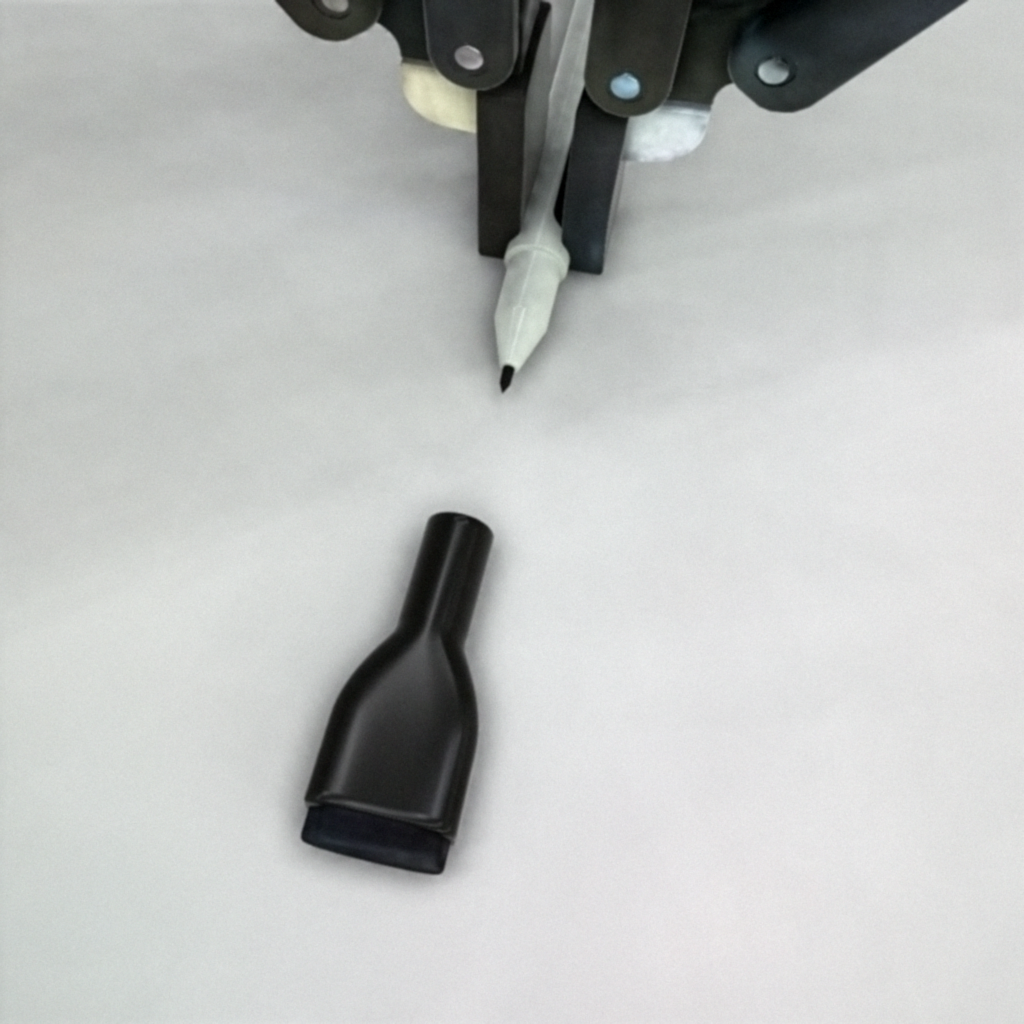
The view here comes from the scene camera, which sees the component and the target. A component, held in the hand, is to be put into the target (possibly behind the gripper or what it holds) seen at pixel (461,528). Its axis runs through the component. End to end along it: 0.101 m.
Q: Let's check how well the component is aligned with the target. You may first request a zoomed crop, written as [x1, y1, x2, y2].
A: [260, 260, 630, 630]
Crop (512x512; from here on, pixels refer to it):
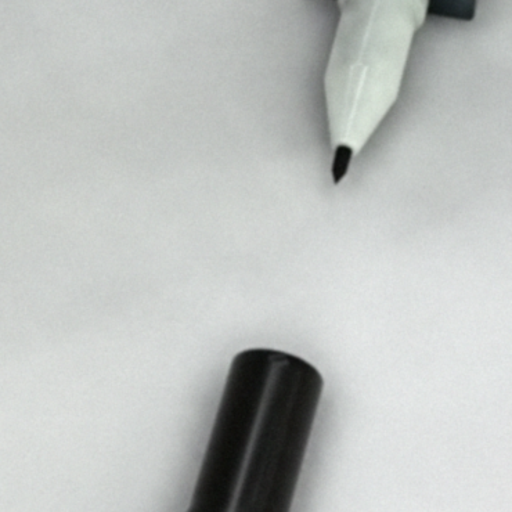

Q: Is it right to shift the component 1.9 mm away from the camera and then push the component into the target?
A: No. That move goes the wrong way. Shift the component 1.9 mm toward the camera. Then guide it straight in.

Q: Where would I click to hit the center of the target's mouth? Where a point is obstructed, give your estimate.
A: (278, 371)

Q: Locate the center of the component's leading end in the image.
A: (335, 185)

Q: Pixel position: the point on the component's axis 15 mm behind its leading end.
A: (362, 80)

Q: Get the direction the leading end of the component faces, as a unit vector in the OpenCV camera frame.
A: [-0.21, 0.87, -0.45]

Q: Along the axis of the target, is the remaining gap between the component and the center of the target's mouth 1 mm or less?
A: no

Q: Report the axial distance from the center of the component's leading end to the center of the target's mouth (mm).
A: 25.2

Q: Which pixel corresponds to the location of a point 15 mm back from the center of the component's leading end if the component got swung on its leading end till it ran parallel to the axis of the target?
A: (363, 81)

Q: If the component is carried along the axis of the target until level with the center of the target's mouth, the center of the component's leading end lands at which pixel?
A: (281, 380)
